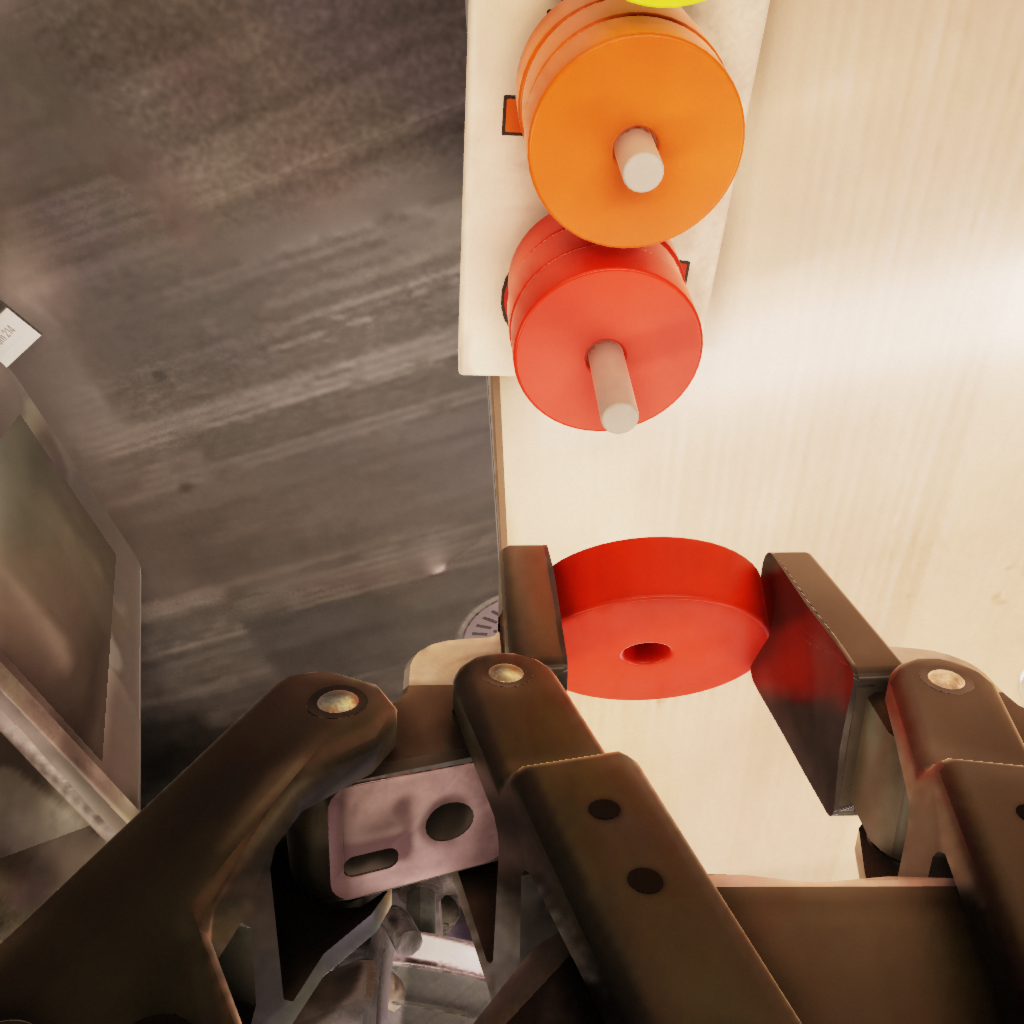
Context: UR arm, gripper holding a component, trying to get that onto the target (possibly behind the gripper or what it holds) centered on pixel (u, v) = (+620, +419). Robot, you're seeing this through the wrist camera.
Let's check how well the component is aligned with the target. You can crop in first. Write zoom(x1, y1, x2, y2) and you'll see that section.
zoom(410, 360, 820, 770)
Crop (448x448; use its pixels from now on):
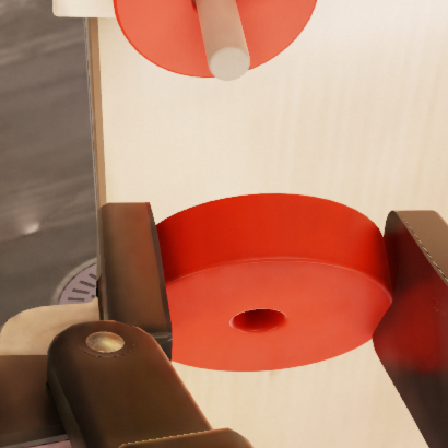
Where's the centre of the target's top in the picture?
(230, 65)
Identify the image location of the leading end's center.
(255, 257)
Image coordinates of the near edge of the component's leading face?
(236, 193)
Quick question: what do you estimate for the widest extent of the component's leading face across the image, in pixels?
256 px
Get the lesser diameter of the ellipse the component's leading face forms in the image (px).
119 px
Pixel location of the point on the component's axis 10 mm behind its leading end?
(262, 320)
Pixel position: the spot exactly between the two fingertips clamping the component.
(259, 266)
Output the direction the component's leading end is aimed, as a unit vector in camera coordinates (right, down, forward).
[-0.02, -0.84, 0.54]
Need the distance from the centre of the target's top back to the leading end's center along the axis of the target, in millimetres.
35.2 mm
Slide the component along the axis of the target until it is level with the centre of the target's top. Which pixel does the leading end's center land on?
(224, 110)
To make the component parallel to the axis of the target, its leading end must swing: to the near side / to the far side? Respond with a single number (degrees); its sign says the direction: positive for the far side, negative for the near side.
16
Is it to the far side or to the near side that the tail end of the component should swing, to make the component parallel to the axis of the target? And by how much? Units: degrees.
near side, 16°
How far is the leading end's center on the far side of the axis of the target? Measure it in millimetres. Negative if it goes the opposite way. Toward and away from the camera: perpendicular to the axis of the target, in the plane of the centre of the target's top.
8.9
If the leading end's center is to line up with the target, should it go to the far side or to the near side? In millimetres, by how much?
near side, 8.9 mm
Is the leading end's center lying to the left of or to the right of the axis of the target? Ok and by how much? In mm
left, 2.5 mm
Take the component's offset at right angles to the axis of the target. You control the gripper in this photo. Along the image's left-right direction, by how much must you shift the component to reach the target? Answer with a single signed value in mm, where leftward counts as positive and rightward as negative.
-2.5 mm
